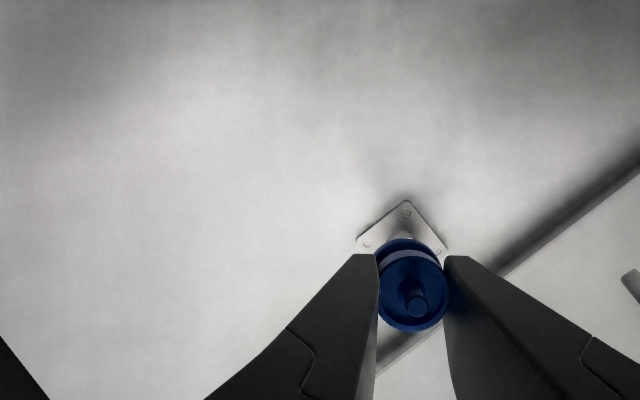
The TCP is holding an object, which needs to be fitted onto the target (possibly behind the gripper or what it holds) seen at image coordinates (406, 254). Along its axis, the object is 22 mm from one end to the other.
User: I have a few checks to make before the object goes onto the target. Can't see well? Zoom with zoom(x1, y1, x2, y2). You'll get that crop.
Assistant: zoom(350, 190, 480, 320)
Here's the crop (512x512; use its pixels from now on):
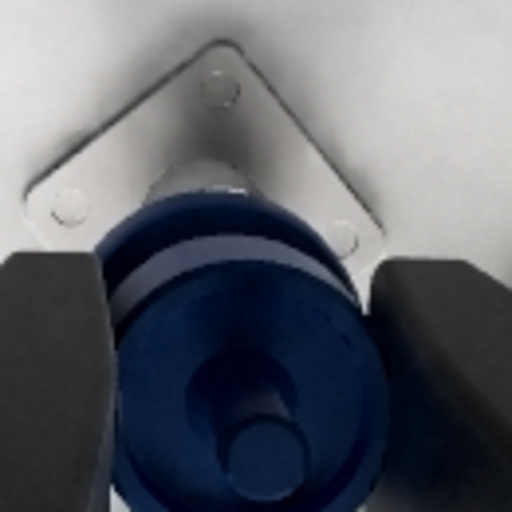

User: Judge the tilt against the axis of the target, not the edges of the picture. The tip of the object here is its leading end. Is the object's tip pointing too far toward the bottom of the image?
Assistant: No

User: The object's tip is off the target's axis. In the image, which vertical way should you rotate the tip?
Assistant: Down

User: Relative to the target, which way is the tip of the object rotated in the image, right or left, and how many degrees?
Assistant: Left, 2 degrees

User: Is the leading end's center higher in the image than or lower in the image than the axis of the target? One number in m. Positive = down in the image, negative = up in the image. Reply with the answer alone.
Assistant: 0.0013

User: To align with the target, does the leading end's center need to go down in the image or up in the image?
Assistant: up

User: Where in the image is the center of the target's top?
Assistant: (222, 252)

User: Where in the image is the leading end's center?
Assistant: (210, 332)

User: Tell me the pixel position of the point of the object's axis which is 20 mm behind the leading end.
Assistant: (259, 445)

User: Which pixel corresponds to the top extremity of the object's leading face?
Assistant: (212, 187)

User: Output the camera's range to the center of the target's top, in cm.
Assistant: 14.1 cm

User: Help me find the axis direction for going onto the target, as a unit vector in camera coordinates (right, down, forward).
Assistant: [0.06, -0.04, 1.00]

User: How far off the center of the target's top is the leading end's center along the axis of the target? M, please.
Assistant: Hard to tell when looking along the axis: about 0.0090 to 0.0250 m. A look from the side would settle it.

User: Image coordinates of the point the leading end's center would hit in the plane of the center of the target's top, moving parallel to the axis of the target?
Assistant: (183, 273)

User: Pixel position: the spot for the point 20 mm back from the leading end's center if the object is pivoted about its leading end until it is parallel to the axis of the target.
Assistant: (246, 409)
